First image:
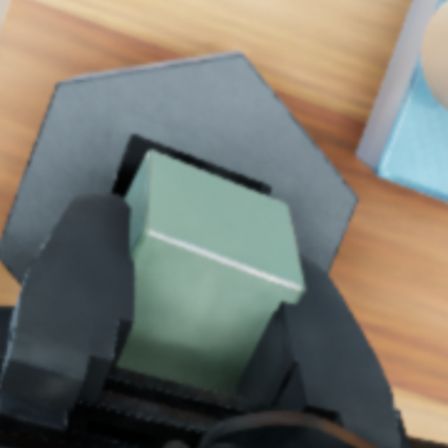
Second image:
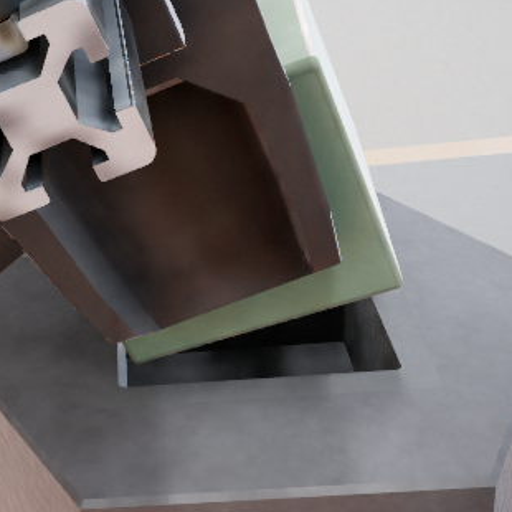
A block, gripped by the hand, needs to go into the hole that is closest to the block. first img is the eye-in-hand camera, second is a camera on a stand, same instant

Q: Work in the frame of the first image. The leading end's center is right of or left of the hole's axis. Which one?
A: Right

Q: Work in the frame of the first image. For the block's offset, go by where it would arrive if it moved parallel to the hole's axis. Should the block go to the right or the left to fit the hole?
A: It should go to the left.

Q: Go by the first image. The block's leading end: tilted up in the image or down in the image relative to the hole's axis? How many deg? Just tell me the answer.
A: Up, 21°

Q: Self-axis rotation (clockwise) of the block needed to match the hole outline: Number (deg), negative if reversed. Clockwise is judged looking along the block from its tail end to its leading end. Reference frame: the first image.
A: -4

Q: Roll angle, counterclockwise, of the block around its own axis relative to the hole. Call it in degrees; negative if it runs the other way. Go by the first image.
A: -4

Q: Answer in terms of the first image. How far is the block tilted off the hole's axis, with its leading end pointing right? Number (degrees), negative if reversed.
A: -1

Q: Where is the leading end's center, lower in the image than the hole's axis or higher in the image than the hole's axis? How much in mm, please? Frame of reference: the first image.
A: Higher, 0.4 mm
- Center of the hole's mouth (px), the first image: (175, 228)
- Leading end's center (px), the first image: (187, 236)
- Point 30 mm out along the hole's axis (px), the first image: (172, 262)
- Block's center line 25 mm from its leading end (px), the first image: (189, 313)
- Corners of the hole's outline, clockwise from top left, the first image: (131, 132), (272, 186), (219, 321), (80, 269)
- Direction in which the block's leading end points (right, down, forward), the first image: [-0.05, -0.40, 0.91]
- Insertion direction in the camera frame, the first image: [-0.04, -0.05, 1.00]
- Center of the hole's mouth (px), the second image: (242, 303)
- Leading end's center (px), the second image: (252, 243)
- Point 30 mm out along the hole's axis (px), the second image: (232, 66)
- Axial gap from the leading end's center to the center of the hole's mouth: 9.3 mm
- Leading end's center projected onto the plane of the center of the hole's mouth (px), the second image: (255, 311)
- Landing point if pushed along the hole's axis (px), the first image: (187, 226)
